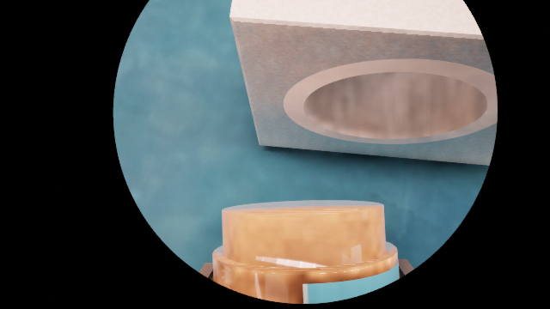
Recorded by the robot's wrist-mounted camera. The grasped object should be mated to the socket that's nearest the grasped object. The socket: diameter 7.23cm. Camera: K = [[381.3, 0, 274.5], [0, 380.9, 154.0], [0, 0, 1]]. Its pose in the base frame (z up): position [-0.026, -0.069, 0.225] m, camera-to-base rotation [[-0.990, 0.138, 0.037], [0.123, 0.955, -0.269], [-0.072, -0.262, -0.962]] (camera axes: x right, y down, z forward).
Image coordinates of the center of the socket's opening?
(389, 112)

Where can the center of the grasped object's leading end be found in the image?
(301, 206)

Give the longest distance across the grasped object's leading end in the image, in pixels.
162

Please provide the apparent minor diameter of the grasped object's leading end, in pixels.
15

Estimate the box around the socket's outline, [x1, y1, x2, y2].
[303, 72, 487, 139]

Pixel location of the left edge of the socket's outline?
(303, 109)

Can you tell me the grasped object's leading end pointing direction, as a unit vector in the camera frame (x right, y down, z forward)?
[-0.04, -1.00, 0.05]

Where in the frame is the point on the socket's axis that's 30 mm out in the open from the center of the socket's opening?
(387, 182)

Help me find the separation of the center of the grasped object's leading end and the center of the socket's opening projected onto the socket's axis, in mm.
42.7

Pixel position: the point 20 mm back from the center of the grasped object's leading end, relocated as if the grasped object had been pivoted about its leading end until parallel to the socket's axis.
(297, 257)

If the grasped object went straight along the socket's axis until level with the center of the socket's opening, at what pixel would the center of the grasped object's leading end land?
(309, 106)

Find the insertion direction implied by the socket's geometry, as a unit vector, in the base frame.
[-0.22, -0.98, 0.00]

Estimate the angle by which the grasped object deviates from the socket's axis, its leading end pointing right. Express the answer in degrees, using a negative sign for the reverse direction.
-6

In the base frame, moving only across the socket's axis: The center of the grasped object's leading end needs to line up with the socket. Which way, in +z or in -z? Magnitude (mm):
0.4 mm -z

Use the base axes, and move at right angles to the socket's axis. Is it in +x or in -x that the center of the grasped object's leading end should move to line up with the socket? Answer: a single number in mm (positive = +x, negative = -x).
-32.6

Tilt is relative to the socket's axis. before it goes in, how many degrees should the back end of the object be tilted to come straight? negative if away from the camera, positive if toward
+13°

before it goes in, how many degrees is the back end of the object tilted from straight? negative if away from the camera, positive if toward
-13°

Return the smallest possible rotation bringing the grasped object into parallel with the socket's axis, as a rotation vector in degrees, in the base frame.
[12, -3, -7]

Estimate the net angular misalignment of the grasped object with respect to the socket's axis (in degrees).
14

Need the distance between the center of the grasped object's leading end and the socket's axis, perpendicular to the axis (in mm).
33.5
